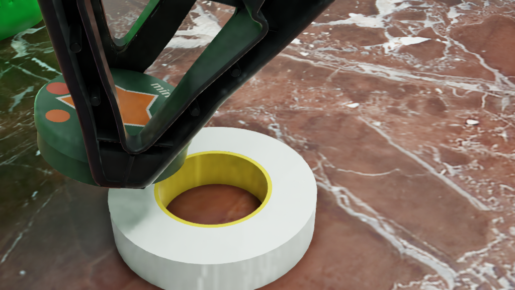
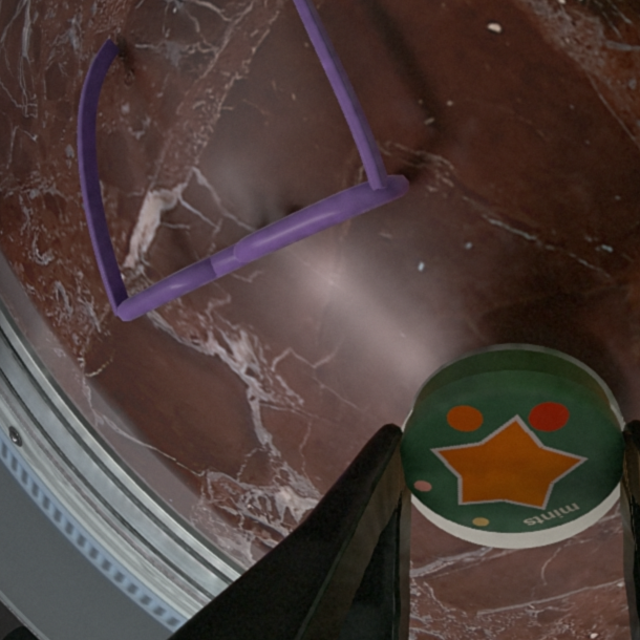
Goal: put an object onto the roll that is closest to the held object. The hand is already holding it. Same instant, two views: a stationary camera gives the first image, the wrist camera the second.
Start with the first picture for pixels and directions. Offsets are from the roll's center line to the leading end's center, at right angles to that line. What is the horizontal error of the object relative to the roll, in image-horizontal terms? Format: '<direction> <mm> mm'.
left 30.9 mm

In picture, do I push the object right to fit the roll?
Yes

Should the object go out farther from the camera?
Yes

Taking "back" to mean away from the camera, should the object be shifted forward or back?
back

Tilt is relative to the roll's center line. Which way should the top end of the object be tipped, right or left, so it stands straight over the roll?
It should be tipped left.

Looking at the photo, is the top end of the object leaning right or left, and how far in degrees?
Right, 12°
